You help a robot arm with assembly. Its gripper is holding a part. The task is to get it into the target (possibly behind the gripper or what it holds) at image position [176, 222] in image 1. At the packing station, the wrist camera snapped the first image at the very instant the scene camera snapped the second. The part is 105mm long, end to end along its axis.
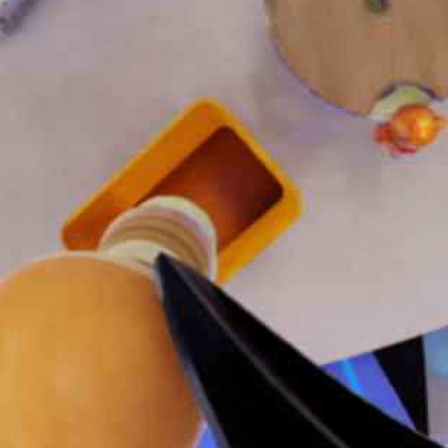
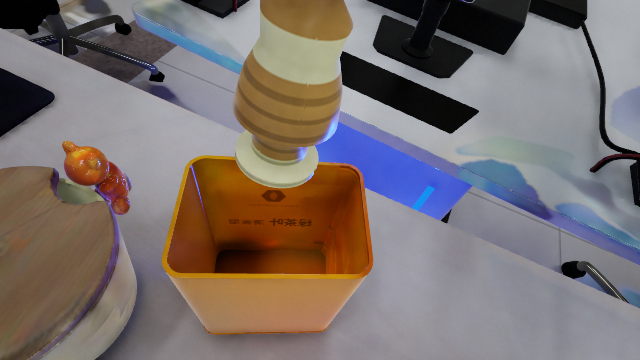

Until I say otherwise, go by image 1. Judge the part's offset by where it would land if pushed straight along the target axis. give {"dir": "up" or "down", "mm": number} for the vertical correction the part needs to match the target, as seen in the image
{"dir": "up", "mm": 2.5}
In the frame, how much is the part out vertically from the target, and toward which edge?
2.5 mm, toward the bottom edge
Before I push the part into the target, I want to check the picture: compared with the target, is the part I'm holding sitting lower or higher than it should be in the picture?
lower
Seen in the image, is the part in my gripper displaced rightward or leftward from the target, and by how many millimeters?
Rightward, 3.2 mm
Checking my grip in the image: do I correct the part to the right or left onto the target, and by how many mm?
Left, 3.2 mm
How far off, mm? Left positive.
-3.2 mm
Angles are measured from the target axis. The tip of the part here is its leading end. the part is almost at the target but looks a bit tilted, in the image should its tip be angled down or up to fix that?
its tip should be angled down.
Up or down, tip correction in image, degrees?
Down 9°
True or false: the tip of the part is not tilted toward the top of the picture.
False
